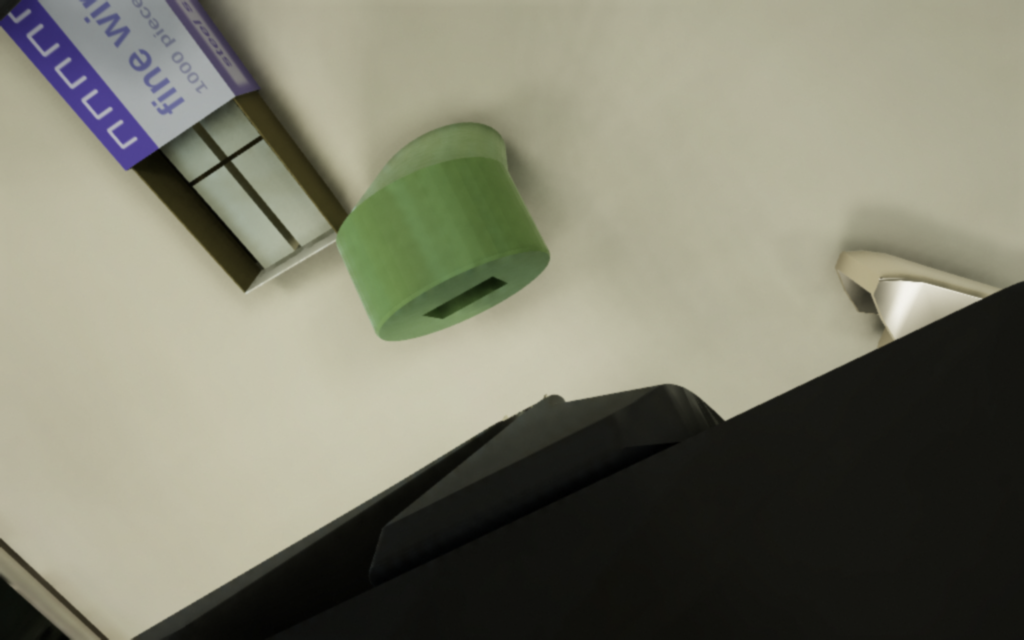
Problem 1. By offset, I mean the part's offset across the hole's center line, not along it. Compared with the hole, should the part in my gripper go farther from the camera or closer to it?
It should go closer to the camera.
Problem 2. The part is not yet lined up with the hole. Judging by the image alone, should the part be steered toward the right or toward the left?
Toward the left
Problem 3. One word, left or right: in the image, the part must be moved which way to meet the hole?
left
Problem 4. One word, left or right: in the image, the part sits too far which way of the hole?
right
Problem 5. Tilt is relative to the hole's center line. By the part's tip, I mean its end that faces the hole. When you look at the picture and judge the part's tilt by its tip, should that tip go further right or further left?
The tip should go further right.
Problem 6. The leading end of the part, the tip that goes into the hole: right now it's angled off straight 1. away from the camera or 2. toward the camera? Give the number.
2
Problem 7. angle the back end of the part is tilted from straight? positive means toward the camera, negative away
-11°
